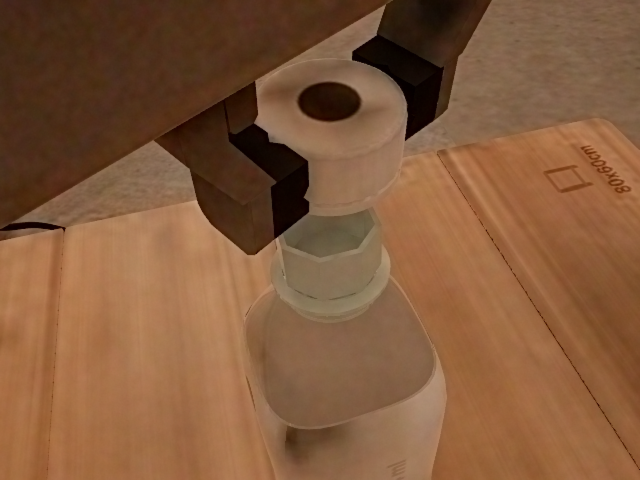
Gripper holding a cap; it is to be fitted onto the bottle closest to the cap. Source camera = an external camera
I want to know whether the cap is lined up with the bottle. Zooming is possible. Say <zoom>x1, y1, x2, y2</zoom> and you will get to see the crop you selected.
<zoom>220, 60, 480, 320</zoom>
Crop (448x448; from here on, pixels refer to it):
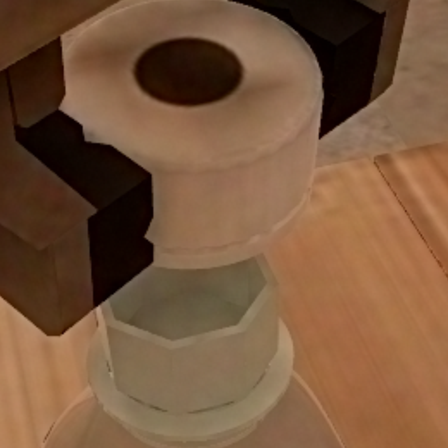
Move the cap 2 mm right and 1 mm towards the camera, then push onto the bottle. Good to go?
No. That move goes the wrong way. Swing the cap's rear end 3 deg left and 5 deg away from the camera, pivoting on its leading end. Shift the cap 2 mm left and 1 mm towards the camera. Then slide it straight on.
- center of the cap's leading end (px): [188, 180]
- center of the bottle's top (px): [182, 278]
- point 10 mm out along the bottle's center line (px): [177, 224]
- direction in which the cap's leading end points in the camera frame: [0.01, 0.64, 0.77]
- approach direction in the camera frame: [0.07, 0.70, 0.71]
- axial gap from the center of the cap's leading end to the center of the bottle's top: 16 mm
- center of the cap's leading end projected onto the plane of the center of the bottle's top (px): [195, 272]
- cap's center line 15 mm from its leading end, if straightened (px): [181, 81]
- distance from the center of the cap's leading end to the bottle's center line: 2 mm
